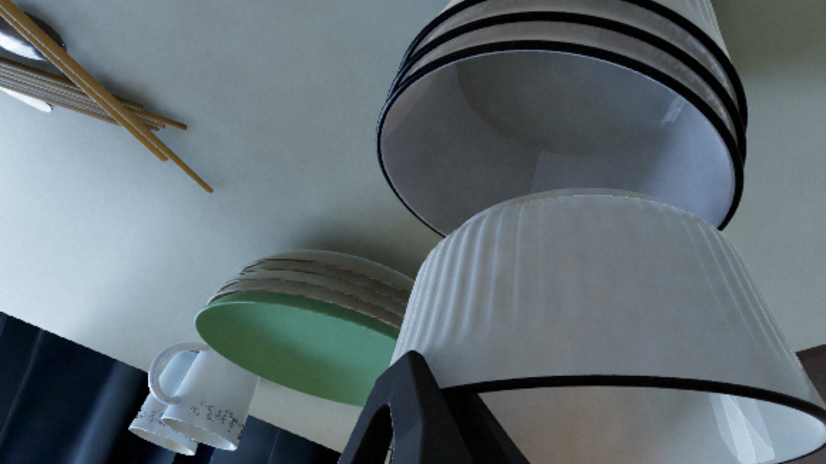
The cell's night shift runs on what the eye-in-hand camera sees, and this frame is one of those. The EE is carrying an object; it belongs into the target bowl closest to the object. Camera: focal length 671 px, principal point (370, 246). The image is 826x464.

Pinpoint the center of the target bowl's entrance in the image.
(542, 183)

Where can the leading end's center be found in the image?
(567, 250)

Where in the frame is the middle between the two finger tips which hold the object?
(414, 367)

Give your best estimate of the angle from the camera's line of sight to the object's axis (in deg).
63°

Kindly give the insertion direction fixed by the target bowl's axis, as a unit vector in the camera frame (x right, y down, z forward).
[0.31, -0.82, 0.48]

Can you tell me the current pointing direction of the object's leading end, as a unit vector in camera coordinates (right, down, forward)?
[0.06, -0.89, 0.46]

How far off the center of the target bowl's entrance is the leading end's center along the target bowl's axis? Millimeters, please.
22.0 mm

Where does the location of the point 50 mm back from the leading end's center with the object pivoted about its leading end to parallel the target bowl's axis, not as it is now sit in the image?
(536, 404)

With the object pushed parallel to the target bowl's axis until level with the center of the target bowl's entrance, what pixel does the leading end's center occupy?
(579, 193)

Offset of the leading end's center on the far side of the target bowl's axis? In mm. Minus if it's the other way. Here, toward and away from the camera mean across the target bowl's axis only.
1.8

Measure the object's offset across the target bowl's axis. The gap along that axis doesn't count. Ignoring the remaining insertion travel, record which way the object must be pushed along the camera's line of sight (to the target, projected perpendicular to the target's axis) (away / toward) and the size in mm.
Toward, 1.8 mm

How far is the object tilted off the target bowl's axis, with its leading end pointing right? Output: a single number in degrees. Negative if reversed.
-14

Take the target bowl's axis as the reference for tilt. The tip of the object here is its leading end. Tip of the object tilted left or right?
Left

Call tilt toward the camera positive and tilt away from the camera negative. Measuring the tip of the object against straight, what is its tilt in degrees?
+5°
